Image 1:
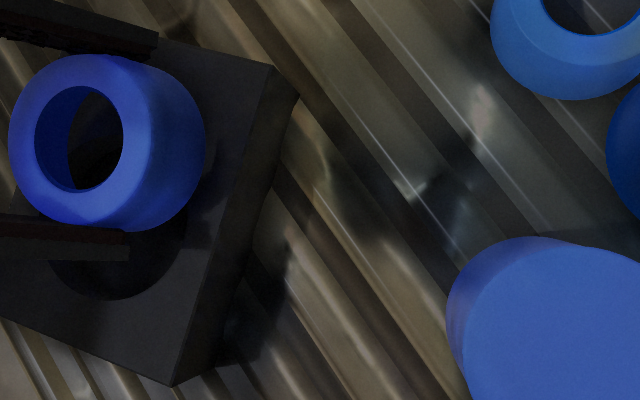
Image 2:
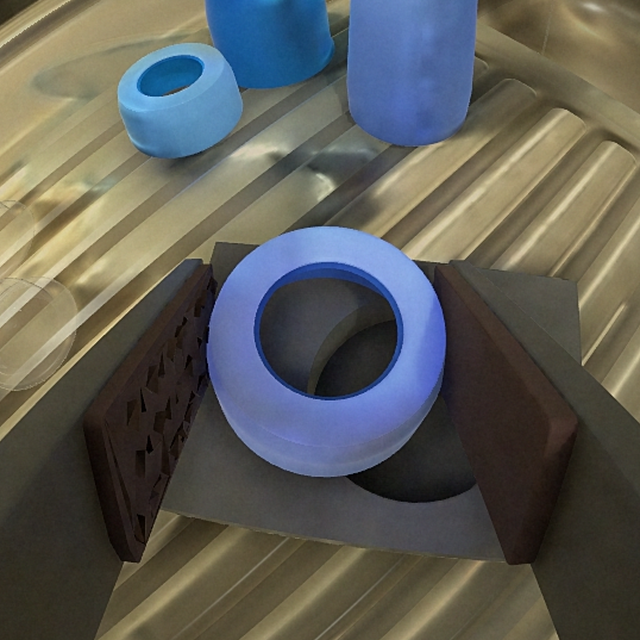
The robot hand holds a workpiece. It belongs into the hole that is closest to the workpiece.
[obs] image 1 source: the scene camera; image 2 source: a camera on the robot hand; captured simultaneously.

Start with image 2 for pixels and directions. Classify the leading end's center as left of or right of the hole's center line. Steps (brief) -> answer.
Leading end at (324, 366), hole at (417, 391)
Gap along the axis ≈ 3.3 mm
Pushed straight in, it lands at (325, 372)
Its miss has a component of 93.0 px left
Scale that way ≈ 4.88 px/mm
Offset = 93.0 / 4.88 = 19.1 mm
=> left
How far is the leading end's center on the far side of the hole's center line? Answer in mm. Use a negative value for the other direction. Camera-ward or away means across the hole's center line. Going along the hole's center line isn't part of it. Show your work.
Image 2: leading end at (324, 366), hole at (417, 391)
Image 1: leading end at (131, 148), hole at (110, 216)
Let g be the gap along the axis, d the offset away from image 2's camera, and s the offset to the right in image 2
s ≈ -19.1 mm
In image 2 it looks -1.5 mm out along the axis: 0.32 g + 0.91 d + 0.27 s = -1.5
In image 1 it looks -2.6 mm out along the axis: 0.55 g - 0.83 d + 0.11 s = -2.6
Solving: g = 3.4 mm, d = 2.8 mm
=> +2.8
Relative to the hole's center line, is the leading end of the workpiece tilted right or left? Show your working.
Leading end at (324, 366)
20 mm back along its center line: (328, 328)
If it were straight, that would be at (317, 325)
The difference has a component of 11.6 px right
At about 6.03 px/mm, that's 11.6 / 6.03 = 1.9 mm
Its tail end leans asin(1.9 / 20) = 5° that way, so its leading end points left
=> left
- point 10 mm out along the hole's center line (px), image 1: (87, 213)
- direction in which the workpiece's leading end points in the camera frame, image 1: [0.27, 0.01, 0.96]
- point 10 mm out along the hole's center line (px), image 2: (423, 375)
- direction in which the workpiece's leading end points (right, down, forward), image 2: [0.01, 0.38, 0.93]
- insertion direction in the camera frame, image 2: [0.10, 0.41, 0.91]
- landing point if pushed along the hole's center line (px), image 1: (138, 150)
